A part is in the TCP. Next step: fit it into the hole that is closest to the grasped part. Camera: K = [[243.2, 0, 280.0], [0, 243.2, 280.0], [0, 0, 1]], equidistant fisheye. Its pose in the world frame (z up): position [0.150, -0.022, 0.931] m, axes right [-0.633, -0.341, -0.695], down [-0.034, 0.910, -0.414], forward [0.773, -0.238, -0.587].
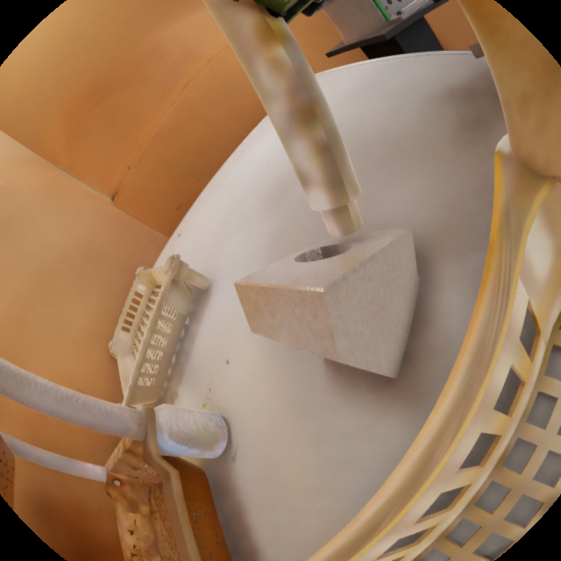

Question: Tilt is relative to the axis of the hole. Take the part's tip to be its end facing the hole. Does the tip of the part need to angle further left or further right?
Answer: Further left
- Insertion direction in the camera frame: [0.28, 0.92, 0.27]
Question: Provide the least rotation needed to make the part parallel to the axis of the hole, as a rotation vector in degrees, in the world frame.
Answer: [17, 4, 4]
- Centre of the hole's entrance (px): (323, 252)
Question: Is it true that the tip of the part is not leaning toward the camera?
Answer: Yes
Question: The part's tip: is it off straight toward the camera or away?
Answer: Away, by 17°.
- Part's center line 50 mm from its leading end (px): (292, 97)
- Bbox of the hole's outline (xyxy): [294, 243, 352, 262]
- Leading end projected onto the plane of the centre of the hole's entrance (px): (348, 239)
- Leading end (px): (345, 227)
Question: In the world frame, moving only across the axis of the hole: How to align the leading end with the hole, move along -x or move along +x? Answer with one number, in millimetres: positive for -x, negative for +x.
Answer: 0
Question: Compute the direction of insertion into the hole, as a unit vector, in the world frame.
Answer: [0.00, 0.68, -0.73]
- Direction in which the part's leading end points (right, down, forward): [0.41, 0.77, 0.50]
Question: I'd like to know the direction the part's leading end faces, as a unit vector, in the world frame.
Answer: [0.10, 0.44, -0.89]
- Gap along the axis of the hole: 5 mm
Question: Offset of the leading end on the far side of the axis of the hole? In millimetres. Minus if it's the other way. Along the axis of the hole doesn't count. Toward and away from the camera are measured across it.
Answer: +12
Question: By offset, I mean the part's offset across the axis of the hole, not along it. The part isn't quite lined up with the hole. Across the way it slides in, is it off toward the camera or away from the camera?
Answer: away
